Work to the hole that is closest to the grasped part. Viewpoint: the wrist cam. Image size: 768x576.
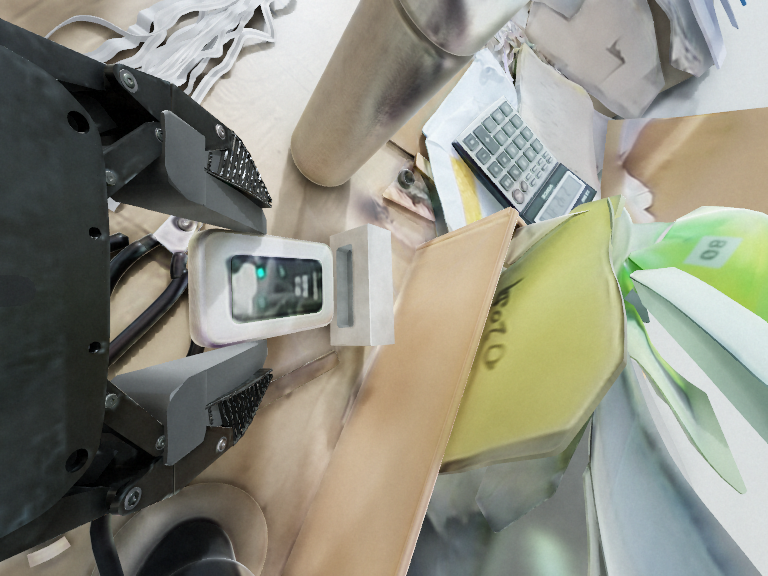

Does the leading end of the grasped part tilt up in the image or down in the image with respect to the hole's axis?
Up
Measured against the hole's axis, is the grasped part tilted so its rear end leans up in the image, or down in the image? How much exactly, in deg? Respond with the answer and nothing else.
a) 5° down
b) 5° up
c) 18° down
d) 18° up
a
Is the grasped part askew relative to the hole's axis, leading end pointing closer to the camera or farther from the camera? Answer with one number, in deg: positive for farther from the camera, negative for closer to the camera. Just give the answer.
9
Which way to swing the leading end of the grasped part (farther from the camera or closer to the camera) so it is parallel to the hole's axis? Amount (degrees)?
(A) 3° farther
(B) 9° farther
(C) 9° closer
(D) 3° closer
C
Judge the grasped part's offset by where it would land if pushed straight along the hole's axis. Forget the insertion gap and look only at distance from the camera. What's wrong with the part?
Too far from the camera.
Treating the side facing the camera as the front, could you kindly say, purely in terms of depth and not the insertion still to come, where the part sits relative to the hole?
Behind it
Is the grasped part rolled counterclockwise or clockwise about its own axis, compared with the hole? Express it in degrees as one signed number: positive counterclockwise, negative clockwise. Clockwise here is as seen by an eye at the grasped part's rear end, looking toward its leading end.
-6
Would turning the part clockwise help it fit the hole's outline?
No.
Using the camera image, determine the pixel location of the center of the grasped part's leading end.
[327, 284]
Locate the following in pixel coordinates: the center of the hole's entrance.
[344, 285]
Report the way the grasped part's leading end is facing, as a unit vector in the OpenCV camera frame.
[0.53, -0.03, 0.85]
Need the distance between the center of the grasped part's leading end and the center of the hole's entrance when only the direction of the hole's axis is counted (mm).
10.5 mm
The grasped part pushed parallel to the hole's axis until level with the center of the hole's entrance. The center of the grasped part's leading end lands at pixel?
[337, 285]
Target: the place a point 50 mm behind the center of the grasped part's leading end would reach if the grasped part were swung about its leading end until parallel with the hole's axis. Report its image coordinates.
[266, 277]
